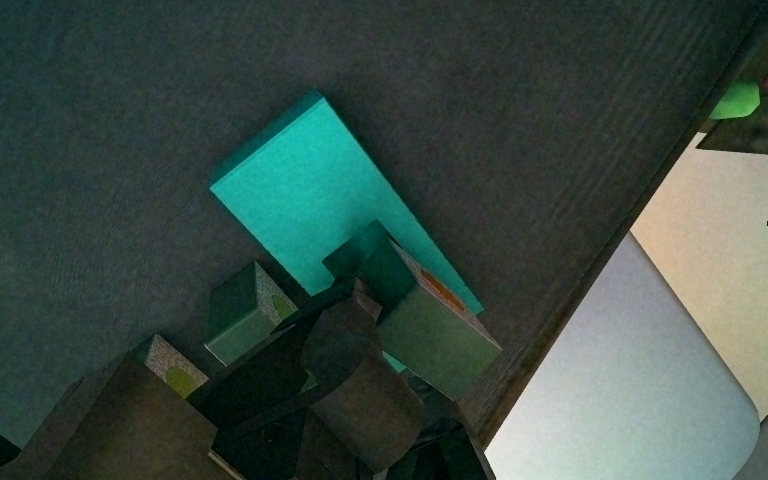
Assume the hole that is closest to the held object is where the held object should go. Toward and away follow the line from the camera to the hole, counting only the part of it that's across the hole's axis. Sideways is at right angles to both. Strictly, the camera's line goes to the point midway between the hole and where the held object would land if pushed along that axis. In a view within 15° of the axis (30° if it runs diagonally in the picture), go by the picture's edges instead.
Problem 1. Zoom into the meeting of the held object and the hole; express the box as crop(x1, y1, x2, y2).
crop(240, 140, 500, 400)
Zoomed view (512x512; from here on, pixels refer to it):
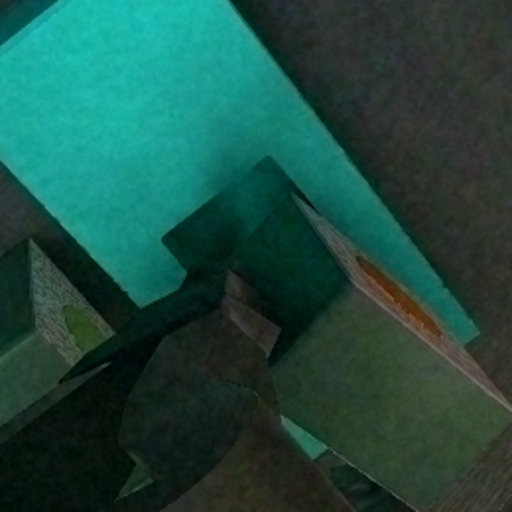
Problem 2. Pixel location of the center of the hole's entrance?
[281, 276]
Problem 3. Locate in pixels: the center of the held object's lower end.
[322, 295]
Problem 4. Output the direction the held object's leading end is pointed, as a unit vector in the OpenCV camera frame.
[-0.23, -0.34, 0.91]
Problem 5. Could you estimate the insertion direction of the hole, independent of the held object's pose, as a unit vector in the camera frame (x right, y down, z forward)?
[-0.22, -0.35, 0.91]
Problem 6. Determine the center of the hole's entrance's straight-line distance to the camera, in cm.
18.4 cm
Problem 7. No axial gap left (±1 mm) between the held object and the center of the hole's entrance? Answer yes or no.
no
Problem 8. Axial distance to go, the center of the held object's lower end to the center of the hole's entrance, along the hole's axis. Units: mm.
3.6 mm
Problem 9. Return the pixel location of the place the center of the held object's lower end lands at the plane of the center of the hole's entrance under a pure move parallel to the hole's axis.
[317, 286]
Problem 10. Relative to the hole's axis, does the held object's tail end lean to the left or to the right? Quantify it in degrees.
right, 1°
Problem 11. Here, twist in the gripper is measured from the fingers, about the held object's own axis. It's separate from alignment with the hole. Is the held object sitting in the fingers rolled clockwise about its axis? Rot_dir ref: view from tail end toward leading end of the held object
no
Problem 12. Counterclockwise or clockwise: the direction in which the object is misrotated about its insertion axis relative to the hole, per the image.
counterclockwise
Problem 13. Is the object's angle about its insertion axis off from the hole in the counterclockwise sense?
Yes.
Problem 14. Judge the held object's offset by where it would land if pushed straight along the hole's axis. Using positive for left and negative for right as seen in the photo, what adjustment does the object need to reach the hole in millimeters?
+4.7 mm
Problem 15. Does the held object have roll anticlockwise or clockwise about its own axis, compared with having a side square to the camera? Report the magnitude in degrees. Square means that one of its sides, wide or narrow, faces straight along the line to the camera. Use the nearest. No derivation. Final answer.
anticlockwise, 18°
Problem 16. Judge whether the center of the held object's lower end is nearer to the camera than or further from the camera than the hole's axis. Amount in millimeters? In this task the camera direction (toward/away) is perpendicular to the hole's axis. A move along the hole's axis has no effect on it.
further, 5.3 mm
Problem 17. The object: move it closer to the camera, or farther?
Closer
